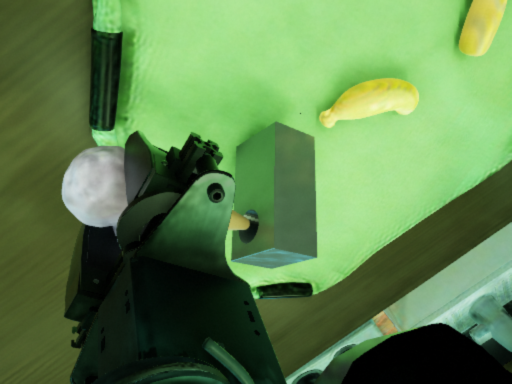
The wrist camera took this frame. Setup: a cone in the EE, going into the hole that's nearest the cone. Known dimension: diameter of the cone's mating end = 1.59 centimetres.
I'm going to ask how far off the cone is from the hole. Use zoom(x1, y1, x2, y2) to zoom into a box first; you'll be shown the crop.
zoom(210, 170, 310, 270)
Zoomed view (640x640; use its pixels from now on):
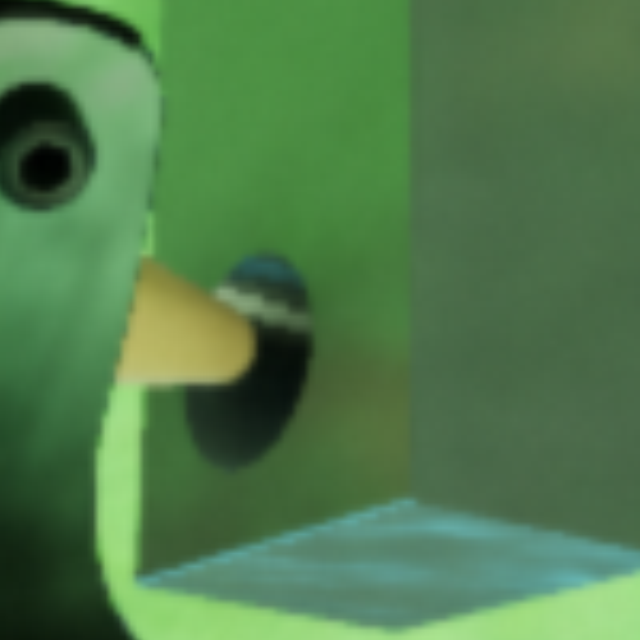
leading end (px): (246, 351)
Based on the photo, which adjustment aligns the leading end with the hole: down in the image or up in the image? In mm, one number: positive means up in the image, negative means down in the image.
-0.7
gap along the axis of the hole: 2.5 mm
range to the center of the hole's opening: 23.8 cm
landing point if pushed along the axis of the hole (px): (271, 357)
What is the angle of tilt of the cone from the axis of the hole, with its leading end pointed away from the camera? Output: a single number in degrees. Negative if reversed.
3
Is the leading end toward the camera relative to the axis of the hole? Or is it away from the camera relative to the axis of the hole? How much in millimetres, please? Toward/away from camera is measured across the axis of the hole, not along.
toward, 3.6 mm
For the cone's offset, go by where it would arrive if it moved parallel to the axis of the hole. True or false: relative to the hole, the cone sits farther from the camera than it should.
False
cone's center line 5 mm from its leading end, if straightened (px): (195, 339)
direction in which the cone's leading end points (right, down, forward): [0.78, 0.25, 0.58]
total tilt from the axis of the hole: 3°
